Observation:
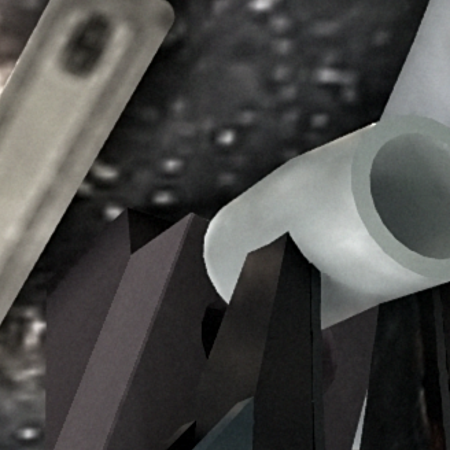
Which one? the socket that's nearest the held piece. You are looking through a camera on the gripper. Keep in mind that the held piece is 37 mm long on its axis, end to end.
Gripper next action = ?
Move the held piece 9.6 mm down in the image and 9.4 mm away from the camera. Then slide it straight in.
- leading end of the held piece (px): (280, 264)
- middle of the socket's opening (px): (271, 343)
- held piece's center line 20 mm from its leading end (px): (353, 229)
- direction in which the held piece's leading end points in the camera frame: [-0.52, 0.33, 0.79]
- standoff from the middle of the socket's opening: 30.1 mm
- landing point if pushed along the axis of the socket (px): (194, 309)
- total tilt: 2°
